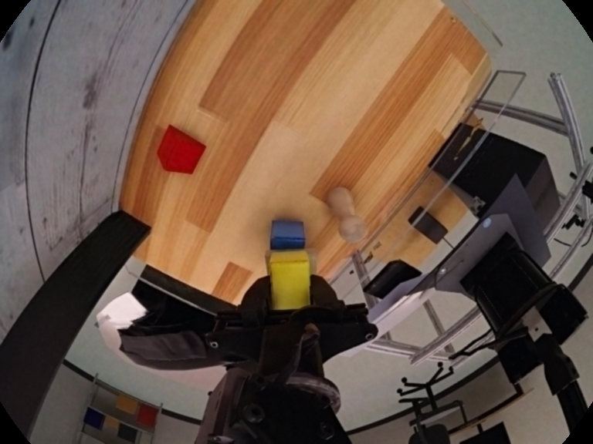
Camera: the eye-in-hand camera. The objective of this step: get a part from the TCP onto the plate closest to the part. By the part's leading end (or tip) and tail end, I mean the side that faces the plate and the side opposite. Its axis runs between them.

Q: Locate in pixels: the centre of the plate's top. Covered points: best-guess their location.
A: x=292, y=275
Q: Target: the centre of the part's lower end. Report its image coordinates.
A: x=291, y=285
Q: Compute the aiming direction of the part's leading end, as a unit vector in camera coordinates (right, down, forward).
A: [-0.02, -0.13, 0.99]
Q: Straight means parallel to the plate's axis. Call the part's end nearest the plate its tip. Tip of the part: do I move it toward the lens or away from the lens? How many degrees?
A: Toward the lens, 23°
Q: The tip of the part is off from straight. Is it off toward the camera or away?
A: away
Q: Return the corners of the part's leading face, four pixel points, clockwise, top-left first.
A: x=271, y=251, x=306, y=250, x=309, y=315, x=277, y=317
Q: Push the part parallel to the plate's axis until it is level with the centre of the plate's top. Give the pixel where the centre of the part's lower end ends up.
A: x=291, y=275
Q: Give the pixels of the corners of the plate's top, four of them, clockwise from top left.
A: x=264, y=256, x=317, y=253, x=316, y=291, x=269, y=293
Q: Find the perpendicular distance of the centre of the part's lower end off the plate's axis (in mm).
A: 0.8 mm
